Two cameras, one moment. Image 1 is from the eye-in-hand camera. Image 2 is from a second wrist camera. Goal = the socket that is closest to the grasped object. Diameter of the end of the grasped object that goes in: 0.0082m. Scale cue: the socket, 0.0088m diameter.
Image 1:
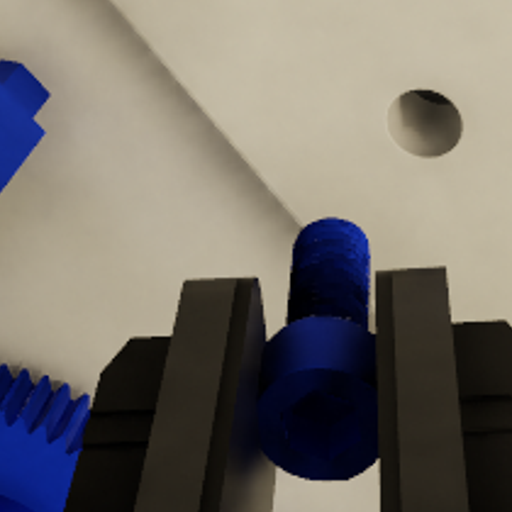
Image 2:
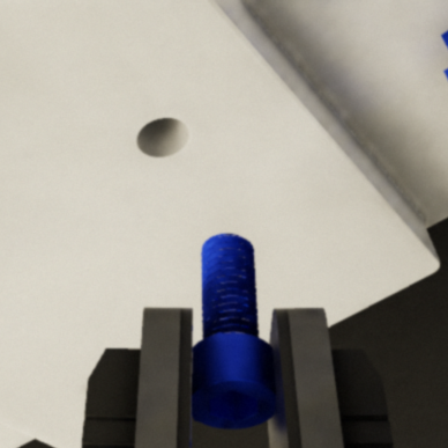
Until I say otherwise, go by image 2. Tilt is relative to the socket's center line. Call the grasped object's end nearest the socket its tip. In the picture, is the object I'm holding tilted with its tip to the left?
No

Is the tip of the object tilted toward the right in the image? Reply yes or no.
yes

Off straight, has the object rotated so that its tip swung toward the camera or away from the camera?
Away from the camera

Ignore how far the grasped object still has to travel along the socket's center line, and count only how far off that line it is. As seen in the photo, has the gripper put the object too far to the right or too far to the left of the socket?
It has put it too far to the right.
